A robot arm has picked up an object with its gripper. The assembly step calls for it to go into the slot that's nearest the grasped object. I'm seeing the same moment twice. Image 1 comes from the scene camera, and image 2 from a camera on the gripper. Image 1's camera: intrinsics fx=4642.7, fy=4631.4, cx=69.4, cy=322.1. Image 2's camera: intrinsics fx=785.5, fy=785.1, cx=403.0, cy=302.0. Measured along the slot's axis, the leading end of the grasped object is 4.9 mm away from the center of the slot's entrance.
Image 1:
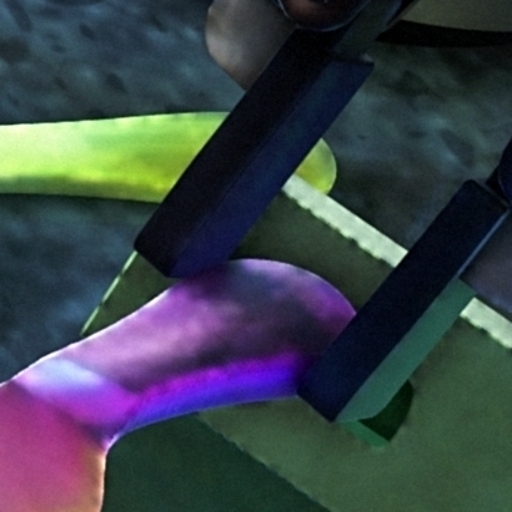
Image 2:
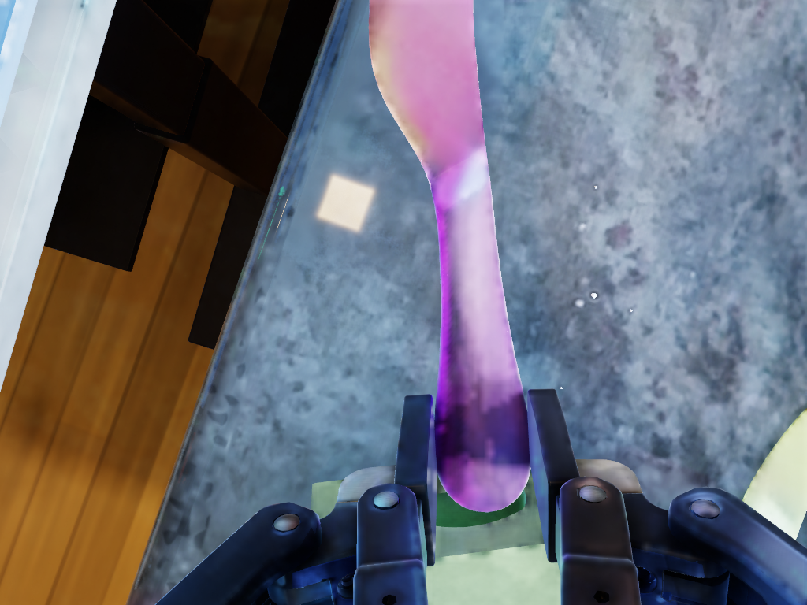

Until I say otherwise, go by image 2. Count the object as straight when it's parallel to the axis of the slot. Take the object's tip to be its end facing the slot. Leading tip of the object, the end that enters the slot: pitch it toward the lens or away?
Away
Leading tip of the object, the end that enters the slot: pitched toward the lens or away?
Toward the lens
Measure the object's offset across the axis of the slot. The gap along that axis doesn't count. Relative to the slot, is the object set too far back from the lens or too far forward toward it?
Too far forward toward the lens, 5.1 mm.
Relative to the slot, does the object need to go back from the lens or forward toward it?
Back from the lens, 5.1 mm.
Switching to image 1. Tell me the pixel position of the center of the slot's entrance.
[322, 354]
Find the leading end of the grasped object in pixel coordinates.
[312, 303]
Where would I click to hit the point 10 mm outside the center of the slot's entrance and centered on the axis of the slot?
[306, 352]
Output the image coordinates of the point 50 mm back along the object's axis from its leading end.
[173, 360]
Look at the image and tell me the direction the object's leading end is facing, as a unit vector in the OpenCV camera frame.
[0.40, -0.15, 0.90]
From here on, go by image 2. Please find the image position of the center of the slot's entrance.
[471, 507]
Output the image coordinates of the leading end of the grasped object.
[489, 506]
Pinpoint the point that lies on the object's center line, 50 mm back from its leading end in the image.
[472, 317]
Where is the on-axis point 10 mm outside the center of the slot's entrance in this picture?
[468, 478]
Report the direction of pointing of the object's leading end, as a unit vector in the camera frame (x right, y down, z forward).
[0.11, 0.95, 0.28]
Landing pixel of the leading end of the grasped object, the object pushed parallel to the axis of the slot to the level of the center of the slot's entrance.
[490, 520]
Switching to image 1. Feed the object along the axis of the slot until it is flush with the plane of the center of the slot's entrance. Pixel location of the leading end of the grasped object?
[320, 304]
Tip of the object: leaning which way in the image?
Right
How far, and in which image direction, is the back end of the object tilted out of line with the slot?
9° to the left
